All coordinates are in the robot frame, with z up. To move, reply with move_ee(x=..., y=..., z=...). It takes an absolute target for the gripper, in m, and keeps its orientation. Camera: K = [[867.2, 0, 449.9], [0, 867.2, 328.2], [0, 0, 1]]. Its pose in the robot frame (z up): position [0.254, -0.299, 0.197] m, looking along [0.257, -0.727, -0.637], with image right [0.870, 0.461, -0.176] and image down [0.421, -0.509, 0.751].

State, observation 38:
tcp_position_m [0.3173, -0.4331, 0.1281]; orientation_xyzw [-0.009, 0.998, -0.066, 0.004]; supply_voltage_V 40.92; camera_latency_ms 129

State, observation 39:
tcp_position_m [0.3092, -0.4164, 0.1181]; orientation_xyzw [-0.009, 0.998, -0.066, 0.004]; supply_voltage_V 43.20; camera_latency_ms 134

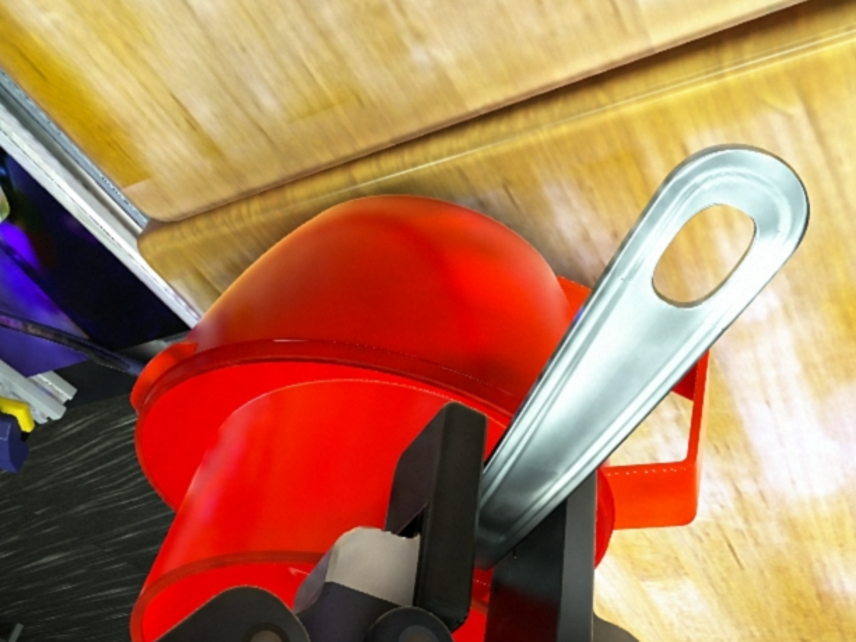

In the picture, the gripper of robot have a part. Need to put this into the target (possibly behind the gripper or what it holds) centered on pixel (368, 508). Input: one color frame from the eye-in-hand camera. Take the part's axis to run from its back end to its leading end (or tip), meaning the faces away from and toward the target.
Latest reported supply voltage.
43.20 V
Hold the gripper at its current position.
move_ee(x=0.3092, y=-0.4164, z=0.1181)
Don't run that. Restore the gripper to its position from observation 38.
move_ee(x=0.3173, y=-0.4331, z=0.1281)
